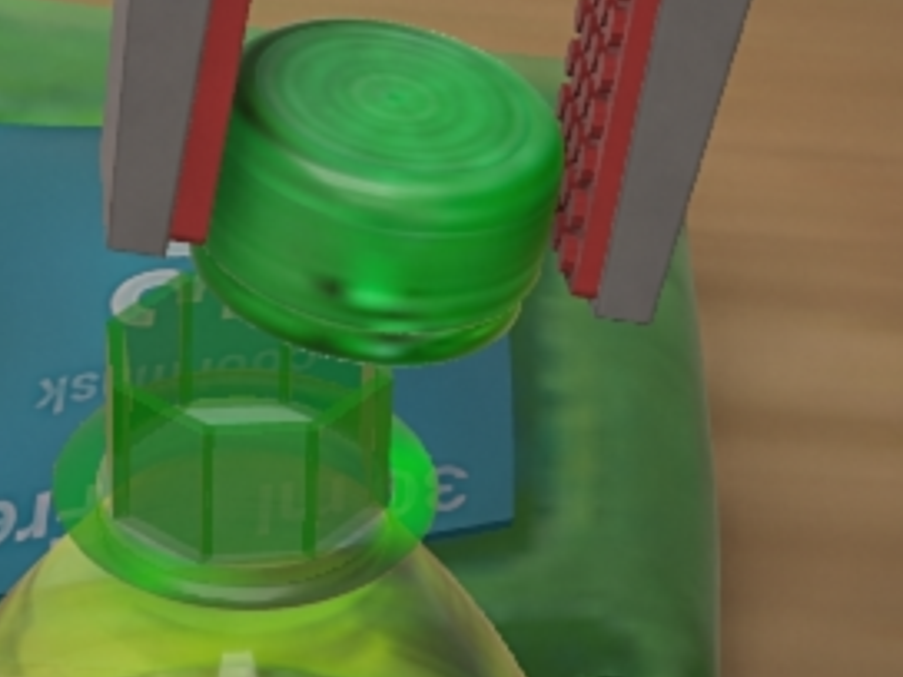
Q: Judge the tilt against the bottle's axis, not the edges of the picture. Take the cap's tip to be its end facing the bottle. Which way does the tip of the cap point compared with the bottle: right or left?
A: Left

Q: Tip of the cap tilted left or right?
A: Left

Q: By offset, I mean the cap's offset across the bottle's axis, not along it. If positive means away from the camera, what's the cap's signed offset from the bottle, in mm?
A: +7 mm

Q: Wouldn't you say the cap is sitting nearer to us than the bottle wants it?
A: No

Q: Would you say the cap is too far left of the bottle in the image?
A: No

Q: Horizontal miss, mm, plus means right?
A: 9 mm

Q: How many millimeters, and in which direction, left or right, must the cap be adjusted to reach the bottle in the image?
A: 9 mm, left

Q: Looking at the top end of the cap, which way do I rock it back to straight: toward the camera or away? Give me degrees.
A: Toward the camera, 3°
